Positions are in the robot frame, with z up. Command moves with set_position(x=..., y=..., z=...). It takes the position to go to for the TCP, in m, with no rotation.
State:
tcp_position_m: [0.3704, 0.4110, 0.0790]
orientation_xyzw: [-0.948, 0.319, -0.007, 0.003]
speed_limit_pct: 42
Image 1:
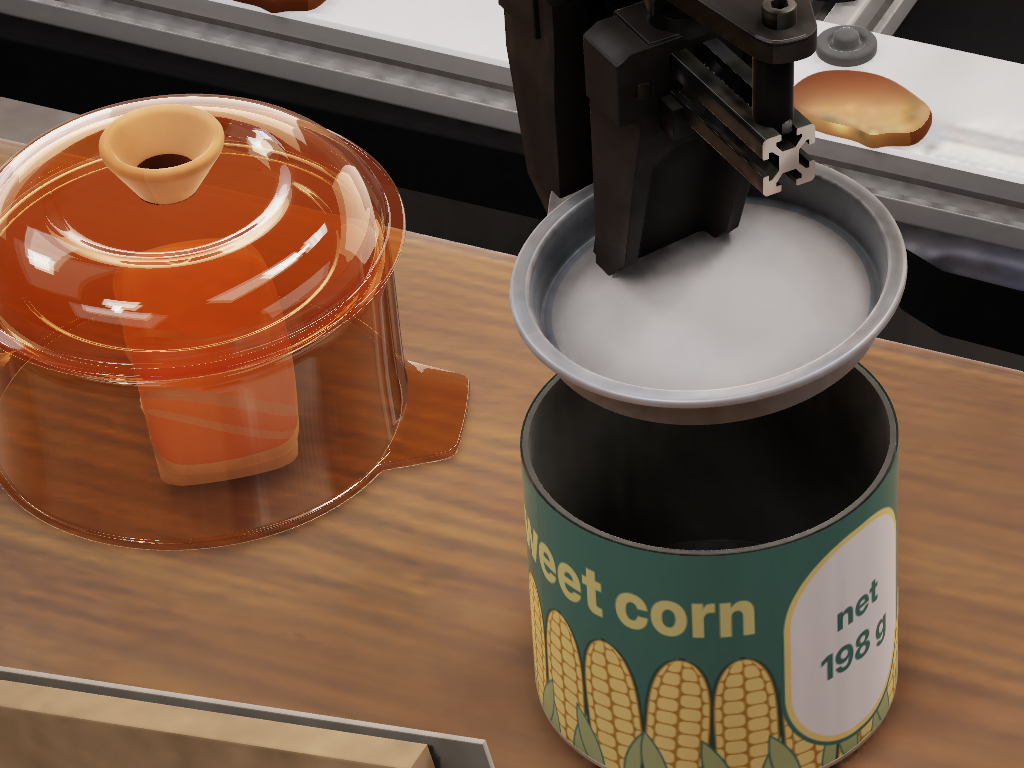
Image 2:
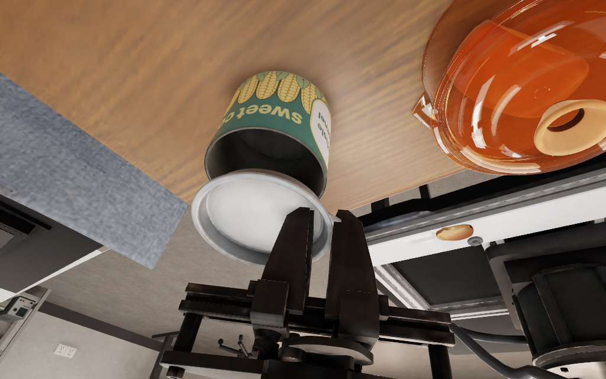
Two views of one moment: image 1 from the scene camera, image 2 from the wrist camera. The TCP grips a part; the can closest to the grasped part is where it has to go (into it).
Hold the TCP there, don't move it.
set_position(x=0.3704, y=0.4110, z=0.0790)
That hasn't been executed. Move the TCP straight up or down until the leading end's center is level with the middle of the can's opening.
set_position(x=0.3704, y=0.4110, z=0.0564)
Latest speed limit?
42%
